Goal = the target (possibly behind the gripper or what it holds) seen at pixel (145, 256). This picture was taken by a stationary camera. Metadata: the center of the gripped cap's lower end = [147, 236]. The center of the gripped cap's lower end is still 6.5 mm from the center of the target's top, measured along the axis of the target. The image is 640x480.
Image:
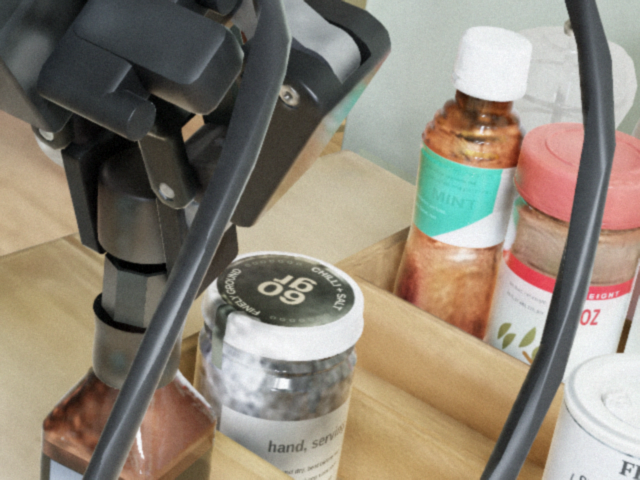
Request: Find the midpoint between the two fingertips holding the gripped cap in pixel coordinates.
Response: [160, 251]
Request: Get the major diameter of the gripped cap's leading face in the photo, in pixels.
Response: 98
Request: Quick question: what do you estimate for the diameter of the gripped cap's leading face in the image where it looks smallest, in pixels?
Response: 53
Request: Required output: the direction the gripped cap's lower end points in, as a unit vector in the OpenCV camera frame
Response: [-0.11, 0.84, 0.54]
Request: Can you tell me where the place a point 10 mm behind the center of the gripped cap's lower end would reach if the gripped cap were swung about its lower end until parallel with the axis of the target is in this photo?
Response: [149, 203]
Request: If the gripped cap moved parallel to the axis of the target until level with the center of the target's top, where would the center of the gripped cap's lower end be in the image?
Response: [145, 257]
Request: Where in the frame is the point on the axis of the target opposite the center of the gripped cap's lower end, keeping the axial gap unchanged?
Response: [147, 235]
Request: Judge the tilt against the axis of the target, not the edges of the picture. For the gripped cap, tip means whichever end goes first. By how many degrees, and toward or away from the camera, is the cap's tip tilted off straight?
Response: 4.1 degrees, away from the camera.
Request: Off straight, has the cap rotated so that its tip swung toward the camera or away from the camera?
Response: Away from the camera
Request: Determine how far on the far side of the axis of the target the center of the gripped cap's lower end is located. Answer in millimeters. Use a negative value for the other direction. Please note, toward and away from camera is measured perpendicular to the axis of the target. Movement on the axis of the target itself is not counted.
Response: -0.6
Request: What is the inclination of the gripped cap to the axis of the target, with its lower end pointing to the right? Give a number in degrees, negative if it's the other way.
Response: 1.3
